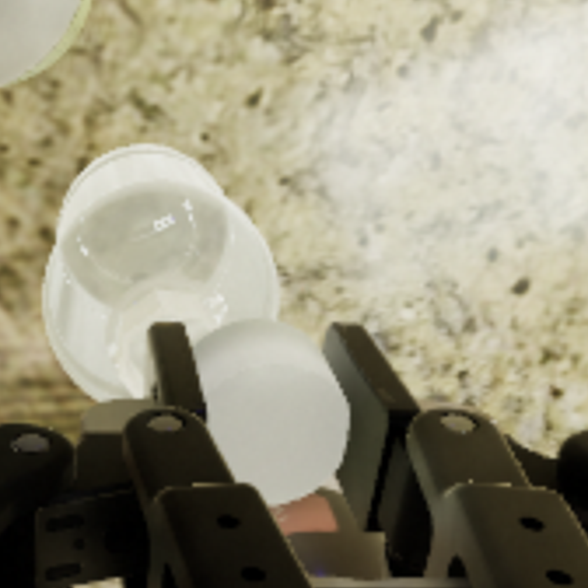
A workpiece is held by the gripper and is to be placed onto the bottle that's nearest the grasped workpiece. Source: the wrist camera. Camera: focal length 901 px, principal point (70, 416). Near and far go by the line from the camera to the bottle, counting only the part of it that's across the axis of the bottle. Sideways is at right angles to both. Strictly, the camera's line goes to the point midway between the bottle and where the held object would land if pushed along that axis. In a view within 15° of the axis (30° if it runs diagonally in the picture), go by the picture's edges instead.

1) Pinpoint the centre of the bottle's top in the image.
(174, 362)

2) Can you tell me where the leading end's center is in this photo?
(250, 390)

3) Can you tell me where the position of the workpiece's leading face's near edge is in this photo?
(228, 322)

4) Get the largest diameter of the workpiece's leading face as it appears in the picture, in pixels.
159 px

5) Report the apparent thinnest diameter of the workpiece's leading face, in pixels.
136 px

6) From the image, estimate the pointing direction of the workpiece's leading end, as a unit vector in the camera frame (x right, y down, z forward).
[0.00, -0.48, 0.88]

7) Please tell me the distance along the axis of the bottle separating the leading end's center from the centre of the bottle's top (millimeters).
18.9 mm

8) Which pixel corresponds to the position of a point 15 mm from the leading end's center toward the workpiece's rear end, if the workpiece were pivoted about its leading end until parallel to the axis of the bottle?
(263, 420)

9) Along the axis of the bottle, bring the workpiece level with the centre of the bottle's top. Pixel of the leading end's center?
(236, 358)

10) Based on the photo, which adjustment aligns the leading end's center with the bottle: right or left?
Left

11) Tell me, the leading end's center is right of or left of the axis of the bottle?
Right

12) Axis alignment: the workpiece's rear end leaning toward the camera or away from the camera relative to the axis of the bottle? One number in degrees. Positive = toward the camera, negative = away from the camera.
-7

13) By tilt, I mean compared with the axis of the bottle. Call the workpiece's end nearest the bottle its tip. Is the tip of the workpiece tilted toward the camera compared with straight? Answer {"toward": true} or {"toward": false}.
{"toward": true}

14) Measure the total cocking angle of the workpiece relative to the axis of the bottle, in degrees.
7°
